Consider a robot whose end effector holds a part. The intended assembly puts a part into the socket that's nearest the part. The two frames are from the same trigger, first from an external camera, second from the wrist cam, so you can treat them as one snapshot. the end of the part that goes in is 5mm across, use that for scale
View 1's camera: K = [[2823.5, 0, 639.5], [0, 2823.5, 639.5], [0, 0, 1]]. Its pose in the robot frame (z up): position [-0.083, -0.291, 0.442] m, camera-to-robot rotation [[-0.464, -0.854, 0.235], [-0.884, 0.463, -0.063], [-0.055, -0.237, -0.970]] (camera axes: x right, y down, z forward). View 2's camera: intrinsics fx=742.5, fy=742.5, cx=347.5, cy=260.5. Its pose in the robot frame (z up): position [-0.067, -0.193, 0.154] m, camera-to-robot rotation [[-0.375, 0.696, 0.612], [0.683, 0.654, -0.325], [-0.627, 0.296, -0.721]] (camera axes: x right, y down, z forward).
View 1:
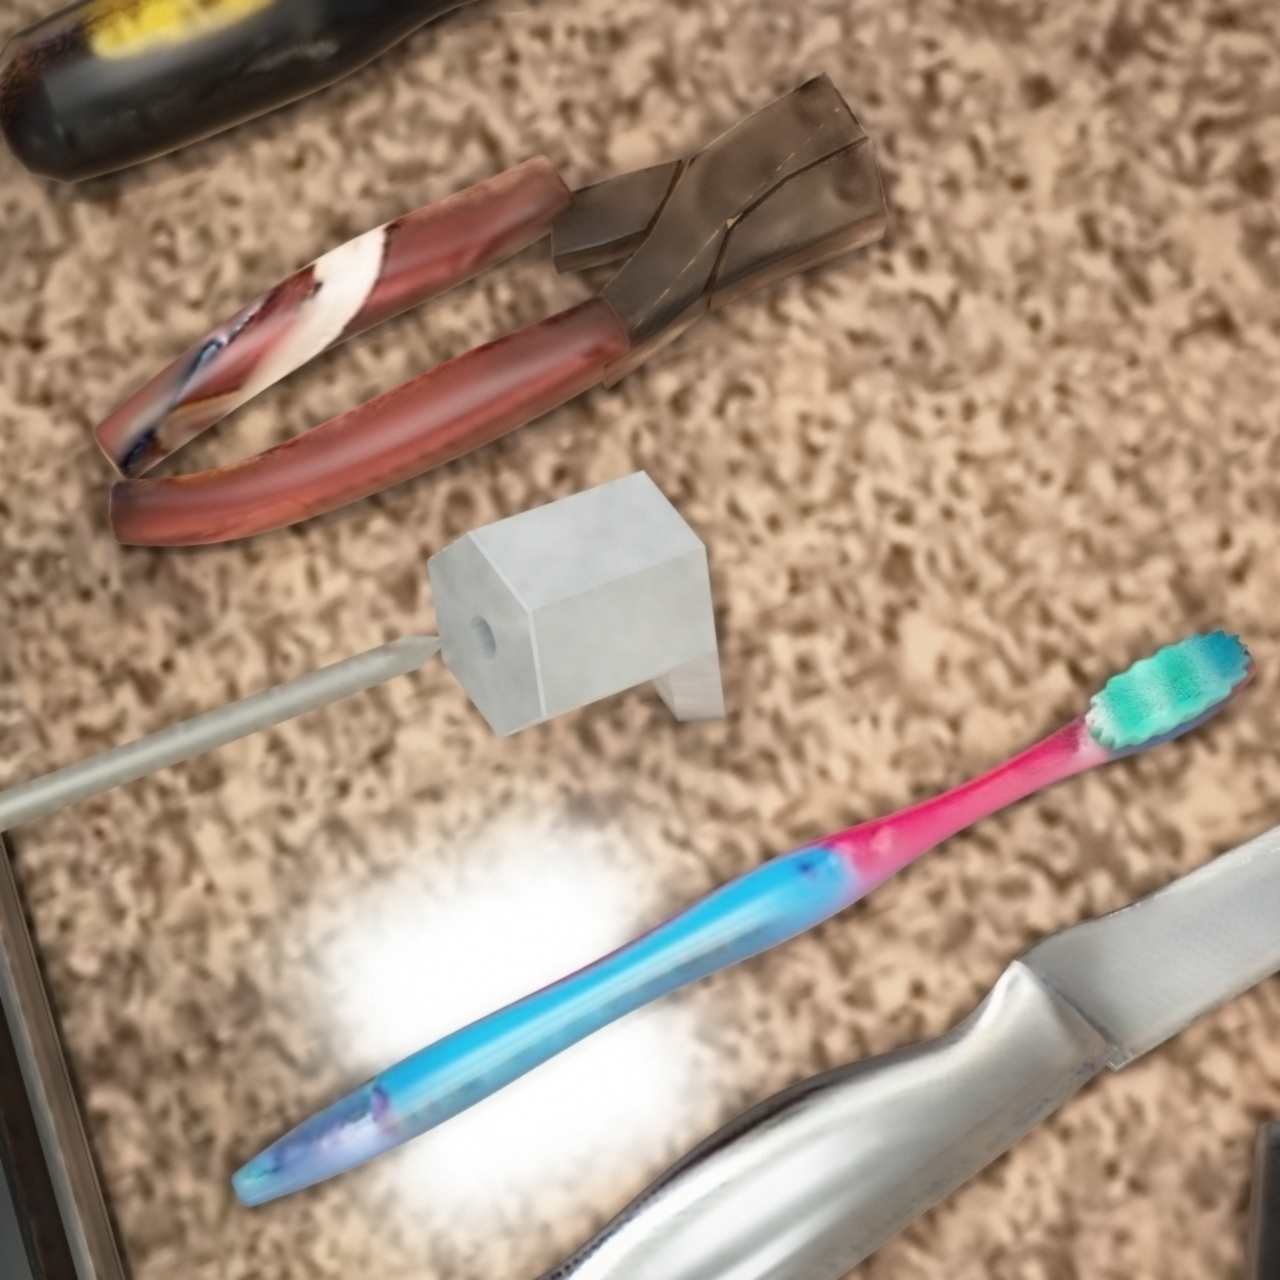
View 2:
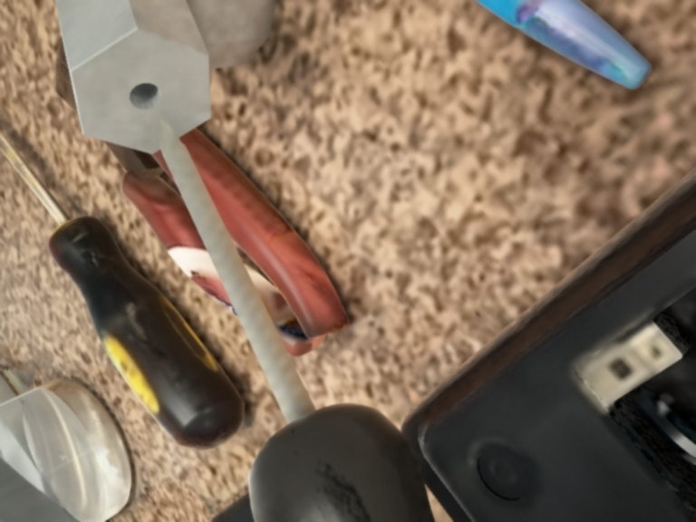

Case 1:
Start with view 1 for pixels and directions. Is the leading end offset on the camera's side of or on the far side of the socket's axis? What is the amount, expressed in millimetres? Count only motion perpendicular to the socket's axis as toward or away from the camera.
3.3 mm to the far side
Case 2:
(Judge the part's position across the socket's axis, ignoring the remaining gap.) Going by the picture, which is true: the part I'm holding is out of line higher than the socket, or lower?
higher
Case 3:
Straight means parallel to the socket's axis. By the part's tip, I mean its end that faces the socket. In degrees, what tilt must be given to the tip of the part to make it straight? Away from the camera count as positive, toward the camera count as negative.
+7°
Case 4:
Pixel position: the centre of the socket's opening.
[483, 637]
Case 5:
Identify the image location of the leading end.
[441, 640]
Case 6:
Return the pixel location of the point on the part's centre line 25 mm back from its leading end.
[280, 703]
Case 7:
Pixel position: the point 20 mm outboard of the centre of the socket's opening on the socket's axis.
[360, 683]
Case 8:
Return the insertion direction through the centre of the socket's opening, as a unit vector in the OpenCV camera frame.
[0.82, -0.32, 0.48]
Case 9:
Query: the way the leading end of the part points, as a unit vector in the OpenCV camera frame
[0.86, -0.35, 0.37]
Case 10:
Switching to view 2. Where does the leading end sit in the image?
[159, 121]
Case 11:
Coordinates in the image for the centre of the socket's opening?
[145, 96]
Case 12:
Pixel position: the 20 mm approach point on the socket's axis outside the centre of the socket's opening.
[164, 156]
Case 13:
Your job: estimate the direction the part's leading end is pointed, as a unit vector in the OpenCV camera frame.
[-0.44, -0.73, 0.53]
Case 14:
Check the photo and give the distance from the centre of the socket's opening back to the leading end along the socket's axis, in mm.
4.8
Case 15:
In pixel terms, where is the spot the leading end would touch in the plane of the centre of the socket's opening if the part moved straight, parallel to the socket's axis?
[155, 107]
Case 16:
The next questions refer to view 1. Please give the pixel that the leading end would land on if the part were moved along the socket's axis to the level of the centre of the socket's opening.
[470, 630]
